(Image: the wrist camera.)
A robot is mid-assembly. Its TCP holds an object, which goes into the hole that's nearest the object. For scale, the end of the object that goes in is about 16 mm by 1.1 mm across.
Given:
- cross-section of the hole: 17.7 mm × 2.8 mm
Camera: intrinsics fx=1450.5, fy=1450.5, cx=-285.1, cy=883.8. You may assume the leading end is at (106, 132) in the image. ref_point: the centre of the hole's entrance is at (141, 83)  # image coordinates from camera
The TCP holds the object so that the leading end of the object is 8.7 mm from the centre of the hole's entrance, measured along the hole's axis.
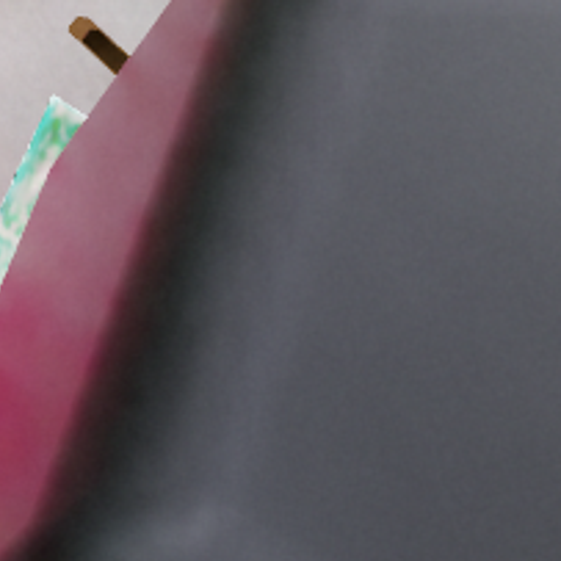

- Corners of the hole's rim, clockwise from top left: (92, 24), (202, 126), (188, 140), (80, 39)
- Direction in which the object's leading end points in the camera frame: [0.44, -0.89, 0.08]
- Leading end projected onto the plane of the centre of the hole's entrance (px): (141, 83)
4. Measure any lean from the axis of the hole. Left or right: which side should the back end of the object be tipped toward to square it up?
Left
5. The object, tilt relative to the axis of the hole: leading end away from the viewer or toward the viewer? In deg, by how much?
Toward, 9°
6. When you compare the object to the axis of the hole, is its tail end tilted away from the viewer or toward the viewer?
Away
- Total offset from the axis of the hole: 0.0 mm
